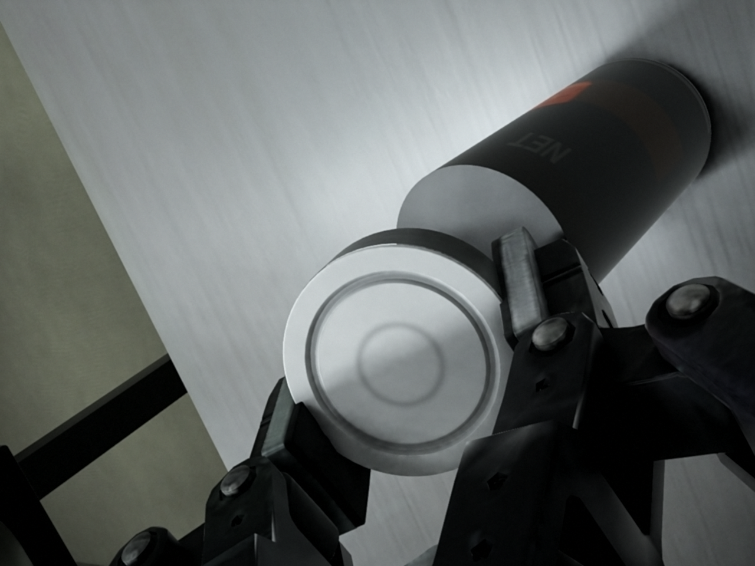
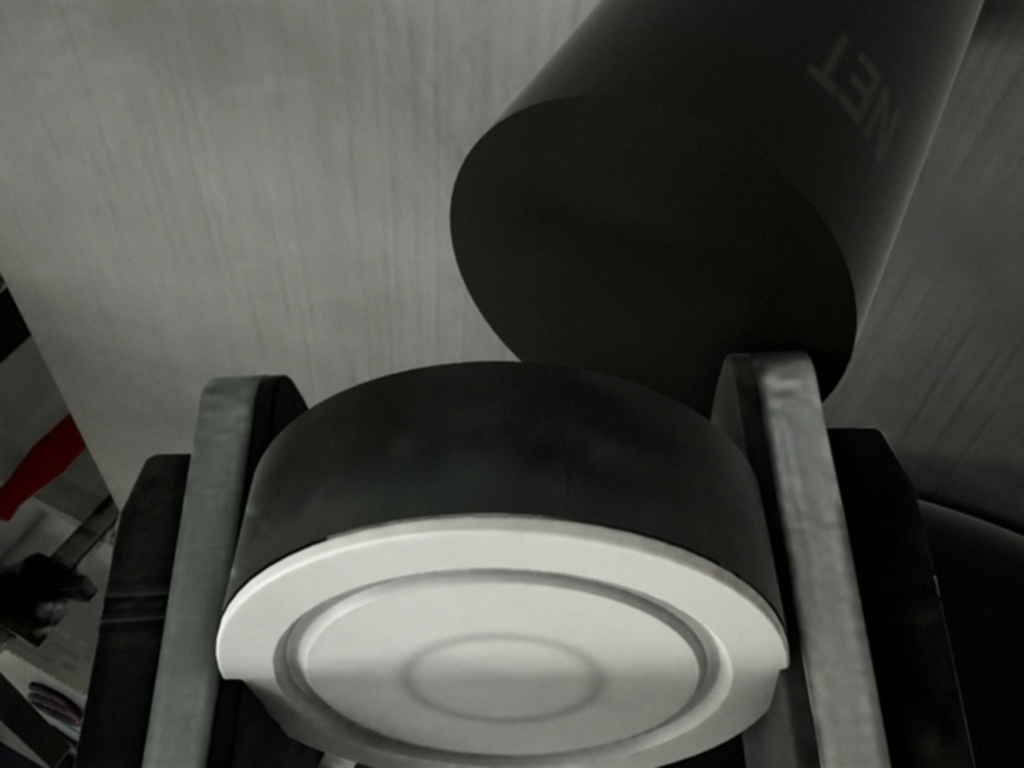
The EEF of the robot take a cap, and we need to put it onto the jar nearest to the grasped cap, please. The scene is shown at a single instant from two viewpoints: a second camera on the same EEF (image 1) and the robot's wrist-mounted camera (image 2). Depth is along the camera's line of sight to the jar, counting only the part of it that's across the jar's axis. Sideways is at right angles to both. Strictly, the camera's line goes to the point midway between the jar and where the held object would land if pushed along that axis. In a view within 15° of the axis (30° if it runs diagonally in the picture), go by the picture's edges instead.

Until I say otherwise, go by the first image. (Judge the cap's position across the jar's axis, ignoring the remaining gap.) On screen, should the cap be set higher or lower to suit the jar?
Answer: higher

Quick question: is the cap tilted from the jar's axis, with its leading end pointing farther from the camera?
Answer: Yes

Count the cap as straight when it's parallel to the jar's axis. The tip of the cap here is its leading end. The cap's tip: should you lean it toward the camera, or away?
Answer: toward
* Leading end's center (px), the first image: x=413, y=339
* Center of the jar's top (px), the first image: x=479, y=261
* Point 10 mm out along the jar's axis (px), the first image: x=454, y=282
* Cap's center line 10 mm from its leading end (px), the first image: x=403, y=359
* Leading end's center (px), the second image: x=506, y=531
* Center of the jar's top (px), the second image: x=636, y=292
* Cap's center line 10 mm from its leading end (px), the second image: x=503, y=647
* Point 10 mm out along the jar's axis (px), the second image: x=594, y=363
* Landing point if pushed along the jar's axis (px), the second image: x=631, y=315
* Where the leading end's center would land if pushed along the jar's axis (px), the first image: x=485, y=276
